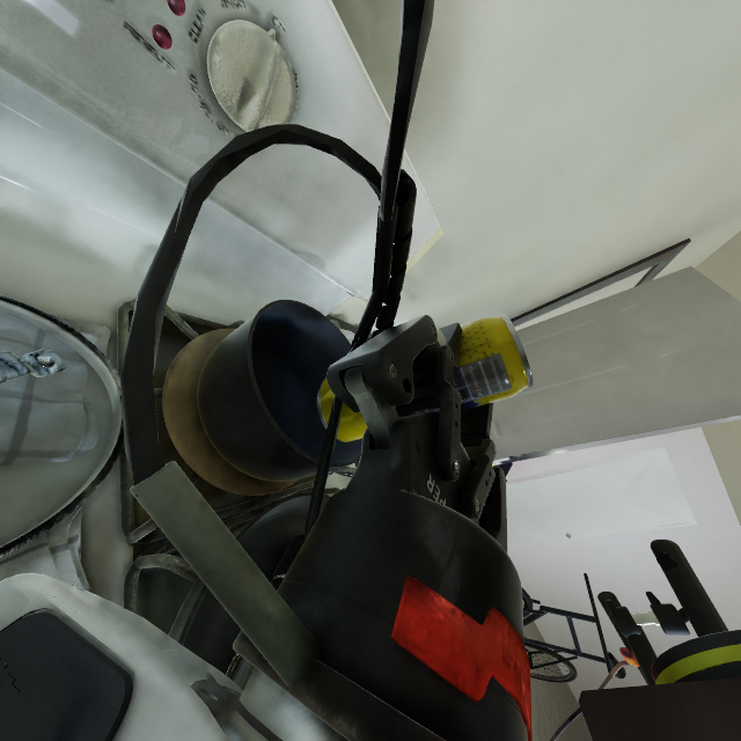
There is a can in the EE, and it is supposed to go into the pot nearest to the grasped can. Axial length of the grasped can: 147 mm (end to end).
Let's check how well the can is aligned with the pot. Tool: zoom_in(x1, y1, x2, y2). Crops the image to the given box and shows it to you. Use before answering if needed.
zoom_in(70, 260, 530, 720)
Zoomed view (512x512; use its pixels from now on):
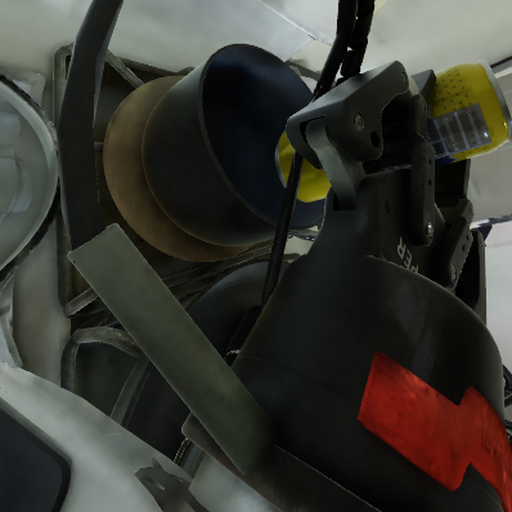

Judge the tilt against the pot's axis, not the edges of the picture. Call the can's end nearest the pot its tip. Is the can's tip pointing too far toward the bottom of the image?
No

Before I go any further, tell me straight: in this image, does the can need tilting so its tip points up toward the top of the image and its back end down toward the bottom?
No

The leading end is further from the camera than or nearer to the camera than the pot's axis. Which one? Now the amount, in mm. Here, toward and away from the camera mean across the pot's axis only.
26.3 mm nearer

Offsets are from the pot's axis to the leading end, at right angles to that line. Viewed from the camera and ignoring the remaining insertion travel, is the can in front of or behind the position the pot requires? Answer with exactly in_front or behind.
in_front

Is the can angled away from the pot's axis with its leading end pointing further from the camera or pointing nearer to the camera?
Nearer

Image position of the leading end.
(293, 167)

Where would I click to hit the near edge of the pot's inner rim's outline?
(215, 156)

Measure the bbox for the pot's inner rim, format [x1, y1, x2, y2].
[202, 46, 338, 225]

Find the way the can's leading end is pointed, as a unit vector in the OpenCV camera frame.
[-0.88, 0.33, 0.35]

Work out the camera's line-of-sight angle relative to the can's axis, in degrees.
60

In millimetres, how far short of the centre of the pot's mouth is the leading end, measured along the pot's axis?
10.6 mm

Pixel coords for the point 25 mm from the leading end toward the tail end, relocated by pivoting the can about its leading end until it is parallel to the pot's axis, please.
(319, 155)

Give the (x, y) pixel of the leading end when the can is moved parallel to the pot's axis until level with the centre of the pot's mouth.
(283, 171)
